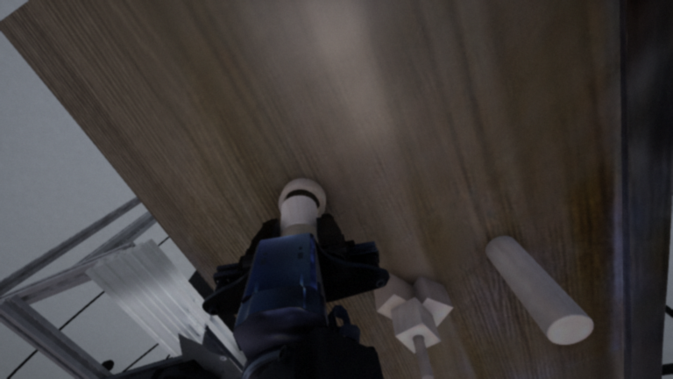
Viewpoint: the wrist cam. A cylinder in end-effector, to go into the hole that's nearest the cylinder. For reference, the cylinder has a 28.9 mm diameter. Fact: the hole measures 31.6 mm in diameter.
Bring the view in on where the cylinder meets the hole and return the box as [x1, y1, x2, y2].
[270, 160, 370, 260]
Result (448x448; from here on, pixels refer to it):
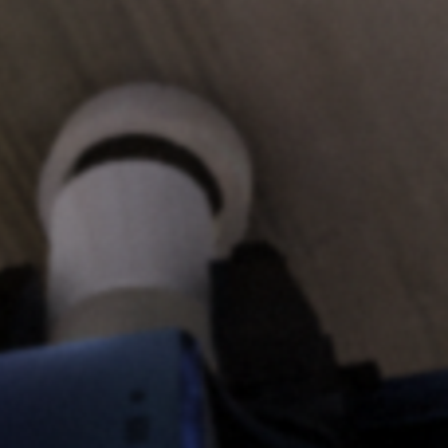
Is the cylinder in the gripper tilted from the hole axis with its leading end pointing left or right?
Left
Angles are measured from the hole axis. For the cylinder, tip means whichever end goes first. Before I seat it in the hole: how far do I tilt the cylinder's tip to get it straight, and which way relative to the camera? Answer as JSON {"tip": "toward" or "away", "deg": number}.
{"tip": "away", "deg": 11.1}
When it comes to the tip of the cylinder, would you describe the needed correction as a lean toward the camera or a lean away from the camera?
Away
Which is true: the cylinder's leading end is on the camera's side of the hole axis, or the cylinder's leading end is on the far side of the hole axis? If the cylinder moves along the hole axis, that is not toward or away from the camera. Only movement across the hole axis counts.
Camera's side
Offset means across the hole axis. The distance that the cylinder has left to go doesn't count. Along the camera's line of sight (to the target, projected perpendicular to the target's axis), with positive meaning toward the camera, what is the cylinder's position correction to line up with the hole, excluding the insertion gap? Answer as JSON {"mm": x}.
{"mm": -5.0}
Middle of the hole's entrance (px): [141, 209]
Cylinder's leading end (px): [132, 219]
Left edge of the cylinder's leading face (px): [52, 207]
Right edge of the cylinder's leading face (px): [208, 230]
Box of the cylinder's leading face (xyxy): [51, 159, 210, 274]
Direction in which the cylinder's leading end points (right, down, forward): [-0.13, -0.63, 0.77]
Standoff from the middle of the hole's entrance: 13.4 mm
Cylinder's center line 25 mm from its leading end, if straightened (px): [107, 292]
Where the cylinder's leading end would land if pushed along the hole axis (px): [143, 185]
